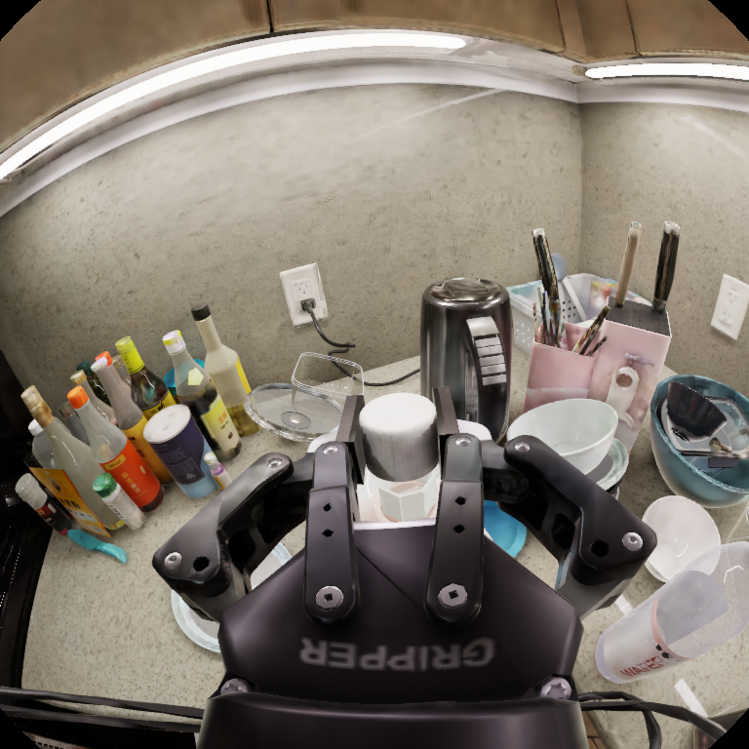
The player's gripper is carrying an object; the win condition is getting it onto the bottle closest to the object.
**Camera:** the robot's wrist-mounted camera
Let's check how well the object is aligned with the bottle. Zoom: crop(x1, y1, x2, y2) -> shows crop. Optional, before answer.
crop(330, 380, 480, 530)
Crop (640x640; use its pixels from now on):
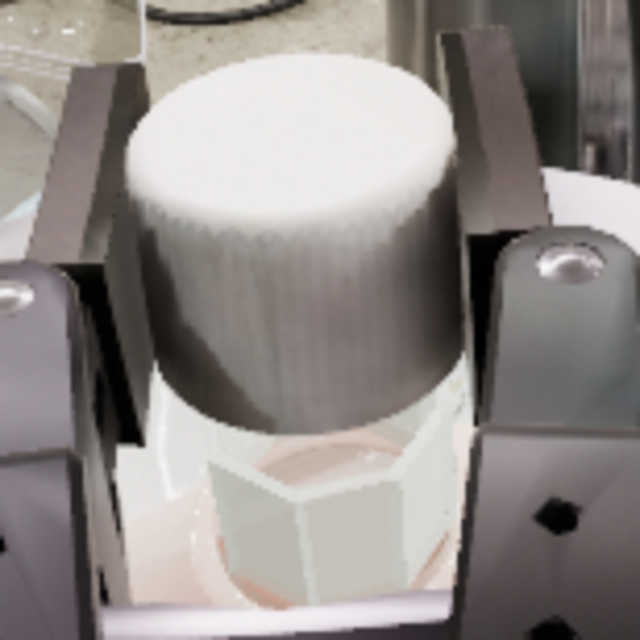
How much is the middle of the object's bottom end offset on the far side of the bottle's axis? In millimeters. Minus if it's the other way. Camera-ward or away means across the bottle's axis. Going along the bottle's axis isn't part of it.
5
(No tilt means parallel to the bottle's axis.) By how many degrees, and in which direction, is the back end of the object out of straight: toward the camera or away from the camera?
9°, away from the camera
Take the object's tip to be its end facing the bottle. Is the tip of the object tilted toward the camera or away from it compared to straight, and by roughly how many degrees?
Toward the camera, 9°
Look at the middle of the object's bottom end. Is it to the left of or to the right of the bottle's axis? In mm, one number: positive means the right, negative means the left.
0
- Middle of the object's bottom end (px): (311, 331)
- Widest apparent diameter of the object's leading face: 317 px
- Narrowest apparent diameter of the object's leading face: 199 px
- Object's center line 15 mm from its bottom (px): (298, 208)
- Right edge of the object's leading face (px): (469, 311)
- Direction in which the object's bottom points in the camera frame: [0.13, 0.90, 0.42]
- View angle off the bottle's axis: 40 degrees
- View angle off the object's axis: 51 degrees
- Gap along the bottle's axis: 4 mm
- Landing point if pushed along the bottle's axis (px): (314, 356)
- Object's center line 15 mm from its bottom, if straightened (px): (297, 224)
